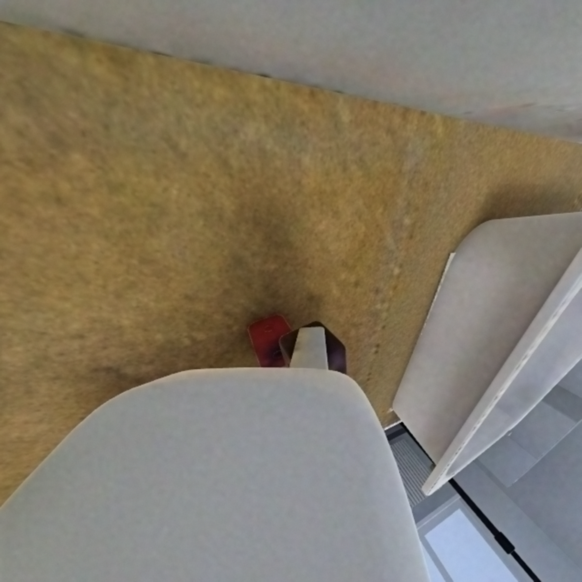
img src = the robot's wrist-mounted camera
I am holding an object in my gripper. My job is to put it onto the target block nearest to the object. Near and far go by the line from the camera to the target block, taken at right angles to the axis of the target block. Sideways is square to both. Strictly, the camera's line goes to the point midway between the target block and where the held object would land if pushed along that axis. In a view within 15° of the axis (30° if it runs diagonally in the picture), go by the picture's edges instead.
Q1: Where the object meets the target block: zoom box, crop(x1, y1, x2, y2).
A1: crop(210, 270, 350, 410)
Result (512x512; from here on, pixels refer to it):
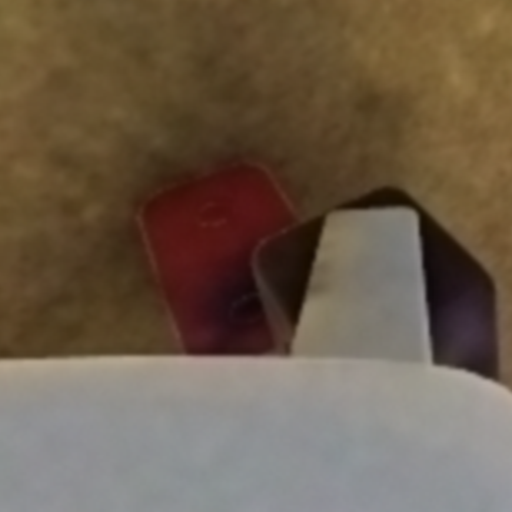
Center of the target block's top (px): (250, 311)
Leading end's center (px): (333, 267)
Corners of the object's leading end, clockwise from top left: (245, 242), (393, 175), (408, 289), (276, 356)
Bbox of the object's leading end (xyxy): [245, 175, 408, 356]
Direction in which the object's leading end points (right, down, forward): [-0.42, -0.40, 0.82]
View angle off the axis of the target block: 47°
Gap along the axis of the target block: 3.4 mm
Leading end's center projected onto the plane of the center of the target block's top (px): (327, 258)

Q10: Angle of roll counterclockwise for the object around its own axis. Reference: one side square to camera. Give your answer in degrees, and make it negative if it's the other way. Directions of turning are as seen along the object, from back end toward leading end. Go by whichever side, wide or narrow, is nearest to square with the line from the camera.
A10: -19

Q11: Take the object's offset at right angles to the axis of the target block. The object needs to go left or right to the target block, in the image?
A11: Left

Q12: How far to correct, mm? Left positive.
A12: 20.2 mm

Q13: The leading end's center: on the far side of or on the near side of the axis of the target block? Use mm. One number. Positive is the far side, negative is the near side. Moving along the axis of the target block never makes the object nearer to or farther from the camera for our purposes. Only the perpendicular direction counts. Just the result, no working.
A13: -2.0

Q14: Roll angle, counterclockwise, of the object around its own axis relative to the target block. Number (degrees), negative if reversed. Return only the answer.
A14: 1

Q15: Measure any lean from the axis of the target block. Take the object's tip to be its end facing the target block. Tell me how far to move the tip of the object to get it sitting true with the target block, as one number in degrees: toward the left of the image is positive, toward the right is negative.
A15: -3°

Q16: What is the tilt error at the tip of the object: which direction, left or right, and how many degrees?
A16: Left, 3°
